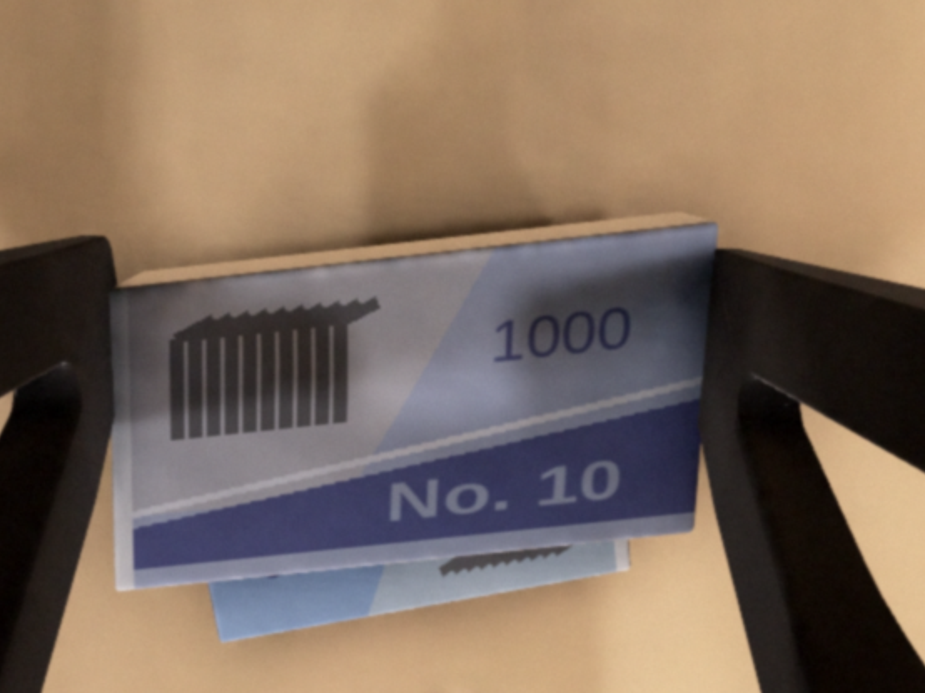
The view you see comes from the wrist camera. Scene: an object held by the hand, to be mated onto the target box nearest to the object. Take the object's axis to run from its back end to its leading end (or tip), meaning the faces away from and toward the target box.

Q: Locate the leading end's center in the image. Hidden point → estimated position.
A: (403, 382)

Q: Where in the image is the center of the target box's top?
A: (406, 486)

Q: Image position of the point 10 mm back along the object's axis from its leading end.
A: (404, 407)

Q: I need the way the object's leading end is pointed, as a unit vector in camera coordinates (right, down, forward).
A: [-0.01, -0.21, 0.98]

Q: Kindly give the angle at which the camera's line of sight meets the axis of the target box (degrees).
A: 22 deg

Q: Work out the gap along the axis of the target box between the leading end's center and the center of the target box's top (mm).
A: 4.0 mm

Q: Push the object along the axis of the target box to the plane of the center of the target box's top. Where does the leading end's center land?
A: (404, 373)

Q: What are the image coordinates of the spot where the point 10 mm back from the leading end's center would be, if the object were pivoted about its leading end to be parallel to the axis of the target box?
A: (403, 408)

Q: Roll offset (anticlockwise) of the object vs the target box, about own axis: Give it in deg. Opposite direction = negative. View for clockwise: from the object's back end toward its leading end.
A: -4

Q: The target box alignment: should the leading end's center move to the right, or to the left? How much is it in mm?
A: Right, 0.5 mm

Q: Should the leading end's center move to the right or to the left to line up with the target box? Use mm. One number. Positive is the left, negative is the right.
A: -0.5

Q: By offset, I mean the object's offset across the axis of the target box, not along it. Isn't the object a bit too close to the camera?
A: Yes

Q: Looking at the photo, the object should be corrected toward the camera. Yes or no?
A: No
